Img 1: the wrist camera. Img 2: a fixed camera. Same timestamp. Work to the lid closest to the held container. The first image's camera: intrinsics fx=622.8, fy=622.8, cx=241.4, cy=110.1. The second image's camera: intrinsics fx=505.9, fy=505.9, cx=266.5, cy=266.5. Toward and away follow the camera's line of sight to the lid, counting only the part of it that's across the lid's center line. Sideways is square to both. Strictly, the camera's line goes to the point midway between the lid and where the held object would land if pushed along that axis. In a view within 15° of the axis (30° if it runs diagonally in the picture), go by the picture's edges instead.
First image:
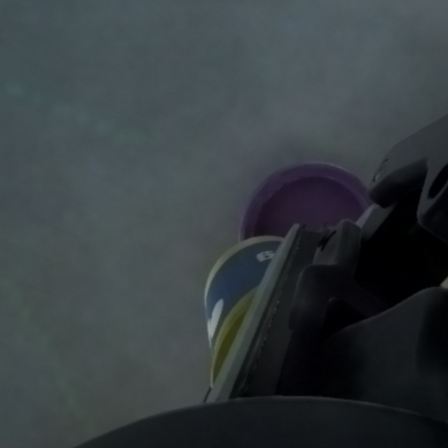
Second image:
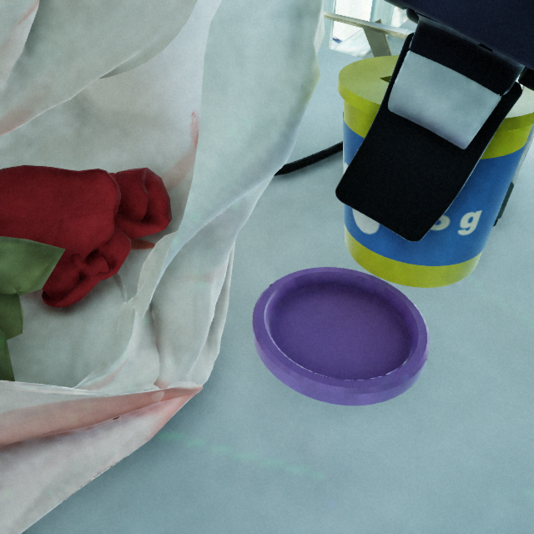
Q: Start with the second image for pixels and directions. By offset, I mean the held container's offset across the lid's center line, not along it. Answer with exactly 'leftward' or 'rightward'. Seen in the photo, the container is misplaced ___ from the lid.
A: rightward

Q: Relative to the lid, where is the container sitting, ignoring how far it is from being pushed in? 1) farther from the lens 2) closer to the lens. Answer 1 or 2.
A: 1

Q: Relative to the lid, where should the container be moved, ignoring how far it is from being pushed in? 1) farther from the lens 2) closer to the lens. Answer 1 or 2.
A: 2

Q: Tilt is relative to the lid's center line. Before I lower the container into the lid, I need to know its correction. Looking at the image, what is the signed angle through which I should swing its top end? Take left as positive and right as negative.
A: -2°

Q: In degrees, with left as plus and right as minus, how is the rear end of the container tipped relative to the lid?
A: +2°
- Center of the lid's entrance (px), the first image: [314, 238]
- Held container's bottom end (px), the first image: [263, 292]
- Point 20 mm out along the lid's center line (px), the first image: [330, 259]
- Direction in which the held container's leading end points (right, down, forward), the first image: [-0.17, -0.13, 0.98]
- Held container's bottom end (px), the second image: [409, 247]
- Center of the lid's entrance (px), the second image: [340, 319]
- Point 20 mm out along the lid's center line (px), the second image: [350, 263]
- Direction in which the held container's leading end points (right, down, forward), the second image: [-0.02, 0.80, 0.60]
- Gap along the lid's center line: 16.4 mm
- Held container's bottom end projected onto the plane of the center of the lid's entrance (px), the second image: [397, 291]
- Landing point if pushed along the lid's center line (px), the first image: [254, 272]
